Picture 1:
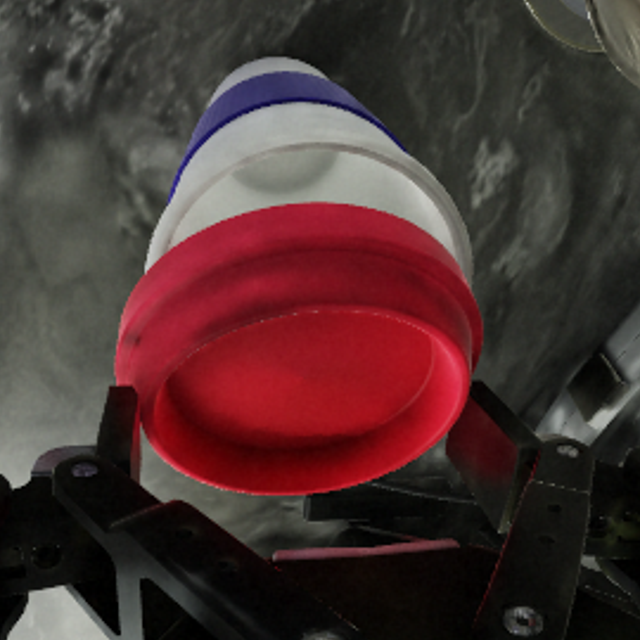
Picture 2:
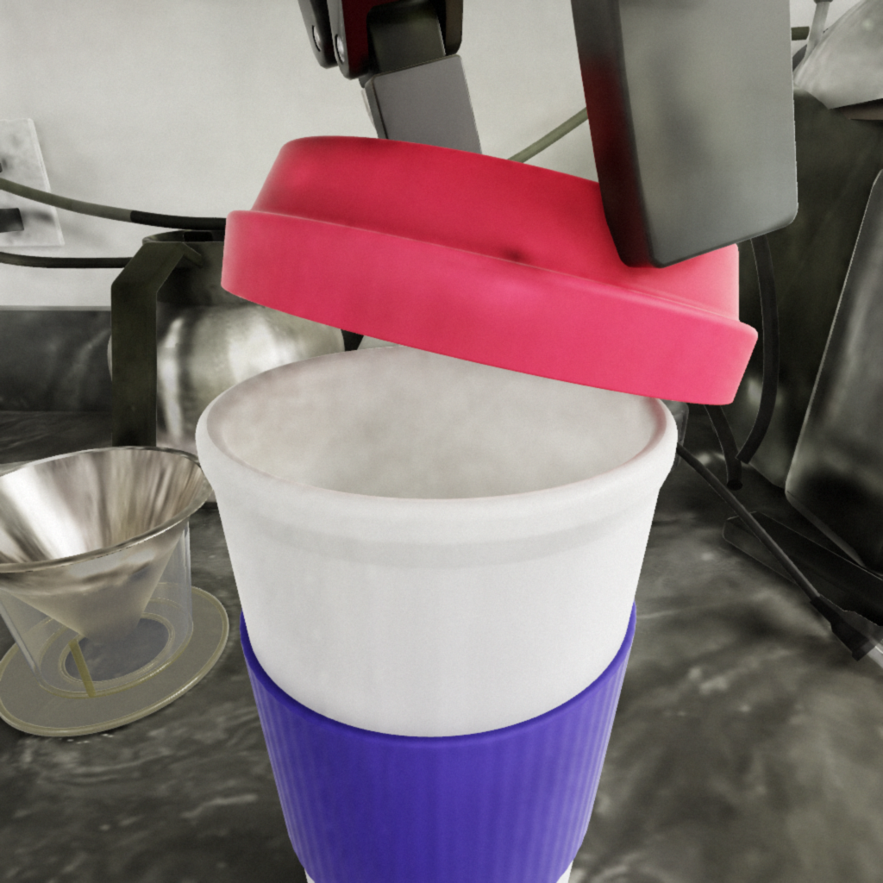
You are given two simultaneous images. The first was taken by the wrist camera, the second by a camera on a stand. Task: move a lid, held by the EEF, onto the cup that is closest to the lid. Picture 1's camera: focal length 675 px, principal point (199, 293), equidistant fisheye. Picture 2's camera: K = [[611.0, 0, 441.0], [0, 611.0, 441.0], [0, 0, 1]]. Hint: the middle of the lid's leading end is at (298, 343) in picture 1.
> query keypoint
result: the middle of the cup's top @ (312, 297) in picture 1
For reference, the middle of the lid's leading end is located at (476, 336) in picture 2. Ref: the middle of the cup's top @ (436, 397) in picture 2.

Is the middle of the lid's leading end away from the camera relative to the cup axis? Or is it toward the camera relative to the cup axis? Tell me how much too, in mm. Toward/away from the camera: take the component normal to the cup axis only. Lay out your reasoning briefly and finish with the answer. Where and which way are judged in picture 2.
Picture 2: leading end at (476, 336), cup at (436, 397)
Picture 1: leading end at (298, 343), cup at (312, 297)
Let g be the gap along the axis, d the offset away from picture 2's camera, and s the offset to the right in picture 2
s ≈ 7.4 mm
In picture 2 it looks 11.3 mm out along the axis: 0.95 g + 0.32 d - 0.01 s = 11.3
In picture 1 it looks -5.8 mm across the axis (right is positive): 0.8 d - 0.6 s = -5.8
Solving: g = 12.5 mm, d = -1.7 mm
So: toward, 1.7 mm
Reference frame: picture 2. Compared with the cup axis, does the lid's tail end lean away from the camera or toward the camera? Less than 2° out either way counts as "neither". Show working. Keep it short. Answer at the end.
If it were straight, the lid would be seen about 77° from end-on
It's seen about 86° from end-on
Its tail end leans 86 - 77 = 9° away from the camera, so its leading end points toward the camera
So: away
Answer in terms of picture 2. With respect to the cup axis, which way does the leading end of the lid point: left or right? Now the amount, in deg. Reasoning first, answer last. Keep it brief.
Leading end at (476, 336)
20 mm back along its center line: (502, 225)
If it were straight, that would be at (478, 222)
The difference has a component of 24.1 px right
At about 5.7 px/mm, that's 24.1 / 5.7 = 4.2 mm
Its tail end leans asin(4.2 / 20) = 12° that way, so its leading end points left
So: left, 12°
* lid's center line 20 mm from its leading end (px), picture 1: (307, 407)
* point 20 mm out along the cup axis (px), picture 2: (436, 294)
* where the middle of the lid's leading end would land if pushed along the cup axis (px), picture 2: (474, 401)
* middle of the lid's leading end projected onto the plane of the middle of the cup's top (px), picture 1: (294, 316)
